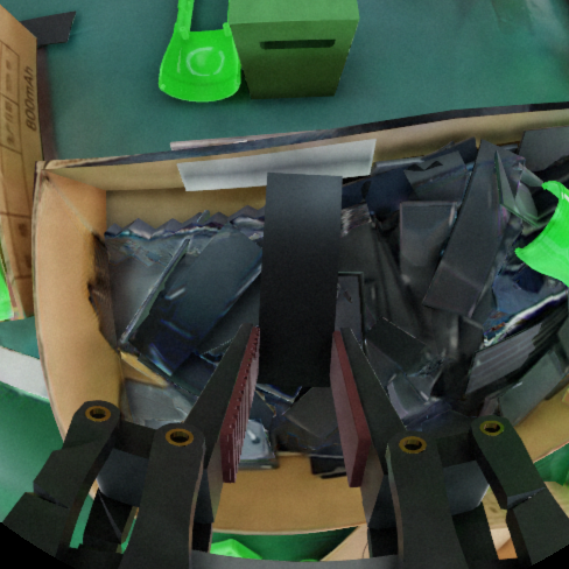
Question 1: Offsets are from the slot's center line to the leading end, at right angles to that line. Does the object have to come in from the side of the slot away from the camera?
No
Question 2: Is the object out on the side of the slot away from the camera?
No
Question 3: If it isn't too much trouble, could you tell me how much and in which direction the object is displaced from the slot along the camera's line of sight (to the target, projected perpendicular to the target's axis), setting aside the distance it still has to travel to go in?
2.8 mm toward the camera
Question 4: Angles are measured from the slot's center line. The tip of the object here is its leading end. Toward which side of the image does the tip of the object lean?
Right
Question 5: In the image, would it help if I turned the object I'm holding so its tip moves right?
No
